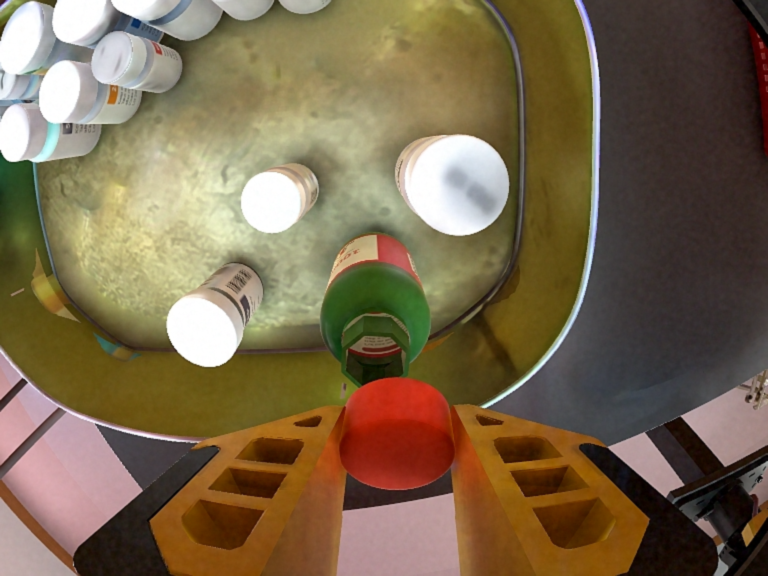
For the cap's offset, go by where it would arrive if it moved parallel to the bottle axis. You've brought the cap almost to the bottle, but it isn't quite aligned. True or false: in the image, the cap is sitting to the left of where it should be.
False

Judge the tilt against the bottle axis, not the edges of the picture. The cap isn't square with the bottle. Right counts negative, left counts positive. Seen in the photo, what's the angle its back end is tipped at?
4°

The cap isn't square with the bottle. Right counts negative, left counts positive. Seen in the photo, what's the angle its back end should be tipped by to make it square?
-4°

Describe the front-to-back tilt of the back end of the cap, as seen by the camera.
Leaning away from the camera

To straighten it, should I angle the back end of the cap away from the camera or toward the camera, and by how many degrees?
Toward the camera, 5 degrees

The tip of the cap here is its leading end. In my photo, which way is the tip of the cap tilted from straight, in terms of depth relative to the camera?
Toward the camera

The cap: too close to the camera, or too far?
Too far
